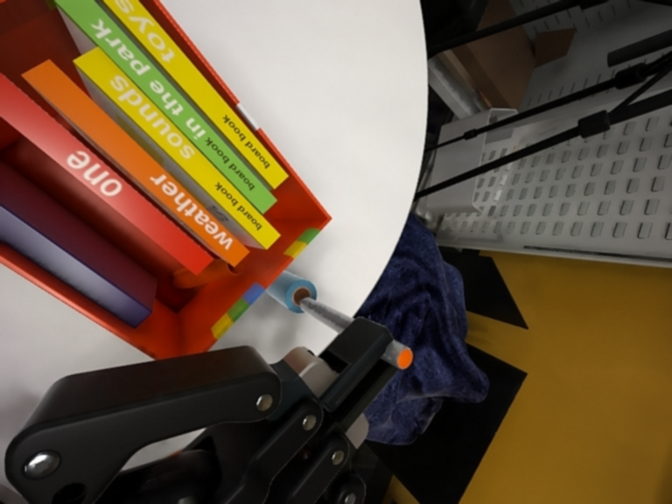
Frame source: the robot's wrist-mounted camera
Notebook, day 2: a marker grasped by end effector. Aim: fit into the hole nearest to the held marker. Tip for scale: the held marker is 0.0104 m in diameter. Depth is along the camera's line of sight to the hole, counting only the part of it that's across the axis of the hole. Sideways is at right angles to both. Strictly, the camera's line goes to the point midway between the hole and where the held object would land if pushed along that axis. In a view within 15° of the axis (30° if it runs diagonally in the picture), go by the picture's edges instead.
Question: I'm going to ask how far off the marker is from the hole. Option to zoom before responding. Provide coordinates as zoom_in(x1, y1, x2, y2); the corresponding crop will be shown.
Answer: zoom_in(250, 260, 350, 360)
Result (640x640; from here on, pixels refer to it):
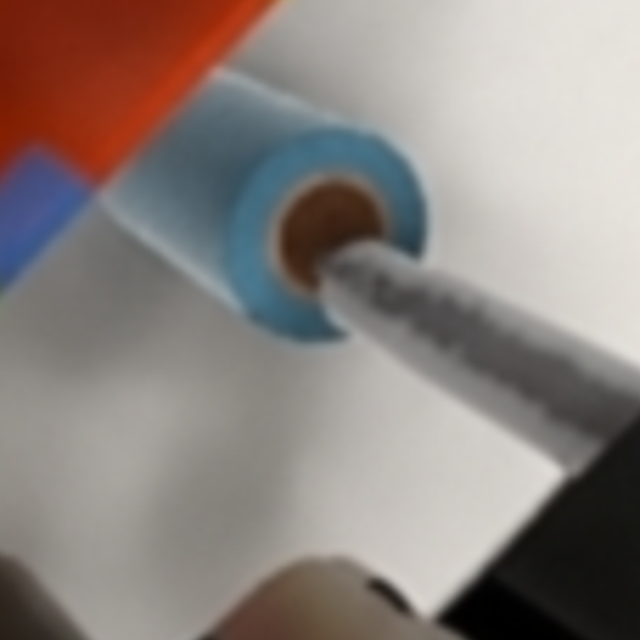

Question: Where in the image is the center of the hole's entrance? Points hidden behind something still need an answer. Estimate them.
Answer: (331, 236)

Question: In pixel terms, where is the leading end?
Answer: (321, 261)

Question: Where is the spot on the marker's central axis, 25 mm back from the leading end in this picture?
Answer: (427, 320)

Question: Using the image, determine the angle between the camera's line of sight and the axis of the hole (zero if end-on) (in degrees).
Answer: 28

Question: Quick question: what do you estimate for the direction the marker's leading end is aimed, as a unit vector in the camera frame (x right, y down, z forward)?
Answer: [-0.51, -0.08, 0.86]

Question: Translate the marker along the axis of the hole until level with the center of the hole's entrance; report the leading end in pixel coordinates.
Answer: (300, 249)

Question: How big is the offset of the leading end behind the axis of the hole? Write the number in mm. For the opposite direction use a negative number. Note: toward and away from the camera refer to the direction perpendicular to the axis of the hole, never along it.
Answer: -2.4

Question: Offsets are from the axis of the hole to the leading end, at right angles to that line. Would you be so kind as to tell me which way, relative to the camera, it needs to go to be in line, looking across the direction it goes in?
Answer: Away from the camera
